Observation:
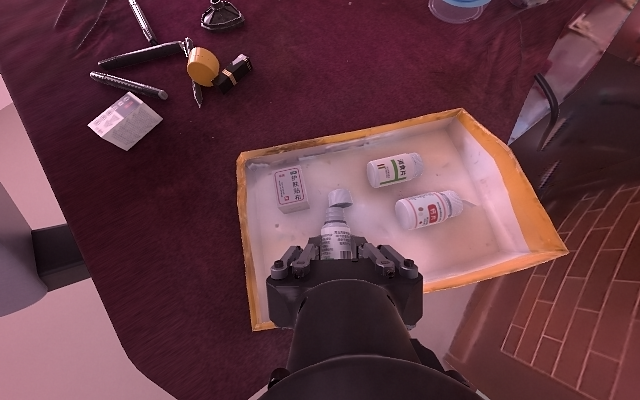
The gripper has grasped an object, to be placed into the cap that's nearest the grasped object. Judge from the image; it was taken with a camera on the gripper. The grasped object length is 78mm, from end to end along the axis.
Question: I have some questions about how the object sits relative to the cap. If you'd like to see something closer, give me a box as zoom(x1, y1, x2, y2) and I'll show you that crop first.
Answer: zoom(290, 170, 390, 270)
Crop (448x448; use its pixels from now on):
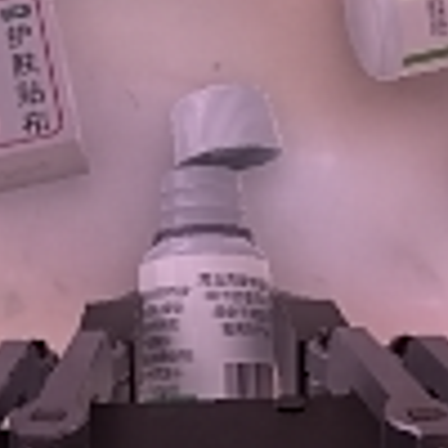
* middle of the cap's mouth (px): (229, 160)
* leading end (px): (200, 178)
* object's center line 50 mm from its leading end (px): (207, 370)
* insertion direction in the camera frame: [-0.13, -0.95, 0.29]
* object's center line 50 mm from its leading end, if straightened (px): (231, 369)
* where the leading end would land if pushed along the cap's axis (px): (199, 167)
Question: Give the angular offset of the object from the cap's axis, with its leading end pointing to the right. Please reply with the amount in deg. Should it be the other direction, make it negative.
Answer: 7
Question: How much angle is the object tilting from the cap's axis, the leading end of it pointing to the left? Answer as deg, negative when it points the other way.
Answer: -7
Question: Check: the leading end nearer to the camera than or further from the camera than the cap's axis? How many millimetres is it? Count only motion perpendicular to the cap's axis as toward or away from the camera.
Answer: Can't tell exactly from this view: probably between 9 mm nearer and 11 mm further. A closer look or another angle would help.
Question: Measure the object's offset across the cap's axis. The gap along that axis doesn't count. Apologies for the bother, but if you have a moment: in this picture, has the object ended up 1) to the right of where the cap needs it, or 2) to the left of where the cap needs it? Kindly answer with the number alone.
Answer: 2
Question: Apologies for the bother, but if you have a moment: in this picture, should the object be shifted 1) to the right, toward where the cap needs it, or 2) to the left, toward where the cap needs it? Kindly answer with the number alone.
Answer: 1
